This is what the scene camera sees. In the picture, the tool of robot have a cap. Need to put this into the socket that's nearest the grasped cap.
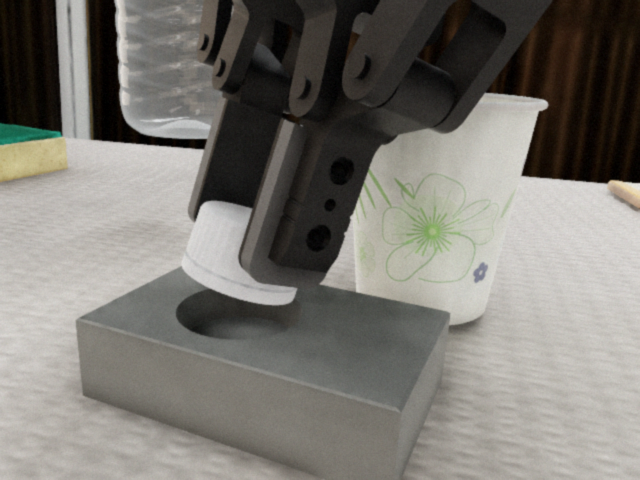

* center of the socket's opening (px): (240, 309)
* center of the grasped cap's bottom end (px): (238, 280)
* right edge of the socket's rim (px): (302, 308)
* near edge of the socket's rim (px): (240, 339)
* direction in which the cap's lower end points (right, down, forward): [-0.33, 0.93, 0.17]
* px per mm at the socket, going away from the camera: 1.5
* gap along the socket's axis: 0.88 cm
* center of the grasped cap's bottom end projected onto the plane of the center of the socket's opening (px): (238, 309)
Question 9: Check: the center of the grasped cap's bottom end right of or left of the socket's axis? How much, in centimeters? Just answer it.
left, 0.04 cm
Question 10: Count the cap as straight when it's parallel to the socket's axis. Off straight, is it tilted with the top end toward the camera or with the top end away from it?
Top away
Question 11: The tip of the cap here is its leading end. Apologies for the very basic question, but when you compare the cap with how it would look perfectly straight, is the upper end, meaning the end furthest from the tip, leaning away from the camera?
Yes
